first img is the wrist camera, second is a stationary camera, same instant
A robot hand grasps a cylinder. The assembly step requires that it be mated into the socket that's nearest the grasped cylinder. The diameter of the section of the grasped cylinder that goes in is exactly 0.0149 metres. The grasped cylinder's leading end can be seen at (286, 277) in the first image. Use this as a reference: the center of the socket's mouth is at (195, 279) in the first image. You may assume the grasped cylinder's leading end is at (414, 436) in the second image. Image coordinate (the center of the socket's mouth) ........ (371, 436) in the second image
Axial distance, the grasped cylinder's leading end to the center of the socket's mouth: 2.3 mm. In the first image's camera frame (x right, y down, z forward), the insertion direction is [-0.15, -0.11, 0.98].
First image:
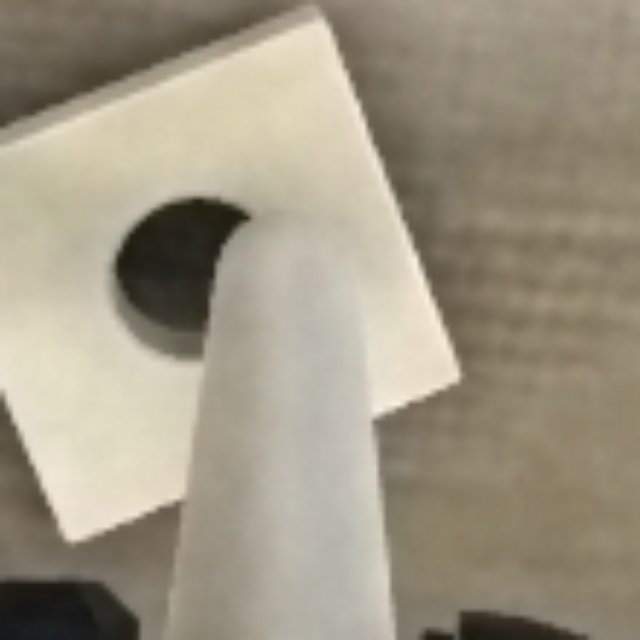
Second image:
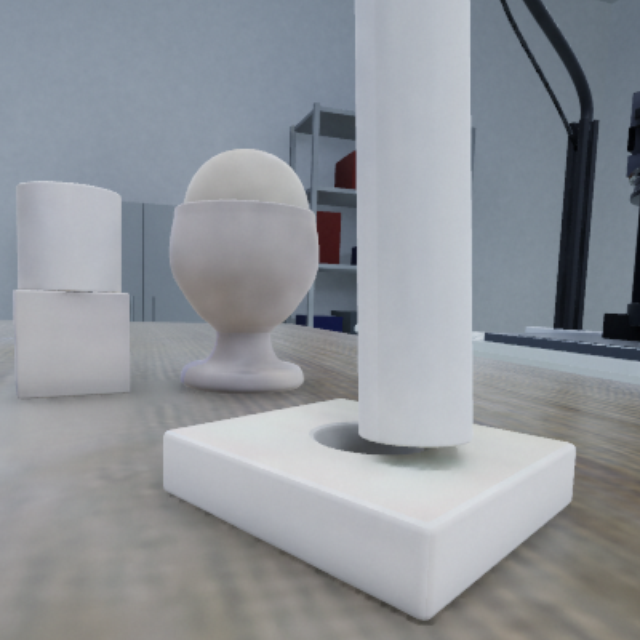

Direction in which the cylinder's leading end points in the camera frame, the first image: [-0.07, -0.09, 0.99]
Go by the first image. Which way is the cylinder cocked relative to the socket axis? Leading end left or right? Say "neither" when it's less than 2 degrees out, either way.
Right
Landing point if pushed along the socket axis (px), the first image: (284, 270)
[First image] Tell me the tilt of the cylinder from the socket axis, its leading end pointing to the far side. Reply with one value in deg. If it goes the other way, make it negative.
+1.6
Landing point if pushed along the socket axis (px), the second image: (413, 453)
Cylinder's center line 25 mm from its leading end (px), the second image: (415, 249)
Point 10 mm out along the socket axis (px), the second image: (374, 370)
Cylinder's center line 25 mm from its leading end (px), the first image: (288, 359)
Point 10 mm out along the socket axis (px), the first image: (200, 310)
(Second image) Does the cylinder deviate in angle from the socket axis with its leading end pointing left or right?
Right
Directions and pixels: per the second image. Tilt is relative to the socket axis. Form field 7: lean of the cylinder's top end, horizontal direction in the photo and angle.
Left, 2.2°
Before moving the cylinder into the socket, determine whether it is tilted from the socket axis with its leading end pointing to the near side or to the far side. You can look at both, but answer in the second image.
Near side
